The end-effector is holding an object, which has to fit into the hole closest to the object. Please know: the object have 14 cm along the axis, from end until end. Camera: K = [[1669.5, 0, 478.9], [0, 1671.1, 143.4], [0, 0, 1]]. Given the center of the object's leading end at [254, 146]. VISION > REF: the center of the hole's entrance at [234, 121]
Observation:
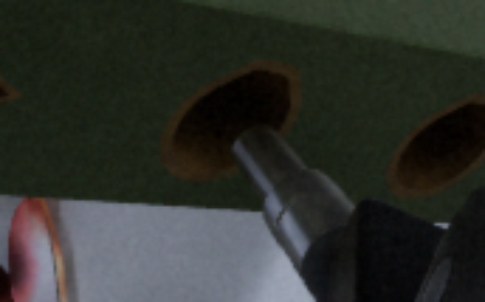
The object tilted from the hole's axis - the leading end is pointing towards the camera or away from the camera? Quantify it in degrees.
Away, 12°
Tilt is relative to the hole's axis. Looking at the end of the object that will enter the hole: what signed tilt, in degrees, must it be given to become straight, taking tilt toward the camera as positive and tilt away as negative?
12°
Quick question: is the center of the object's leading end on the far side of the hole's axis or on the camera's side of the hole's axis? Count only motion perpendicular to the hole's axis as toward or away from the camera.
Camera's side
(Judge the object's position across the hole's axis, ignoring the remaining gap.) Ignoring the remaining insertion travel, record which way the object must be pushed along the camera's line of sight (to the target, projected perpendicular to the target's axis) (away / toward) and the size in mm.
Away, 2.1 mm
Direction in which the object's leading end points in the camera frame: [-0.51, -0.54, 0.67]
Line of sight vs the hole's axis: 54°
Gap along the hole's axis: 6.0 mm
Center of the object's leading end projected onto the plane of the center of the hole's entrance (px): [230, 111]
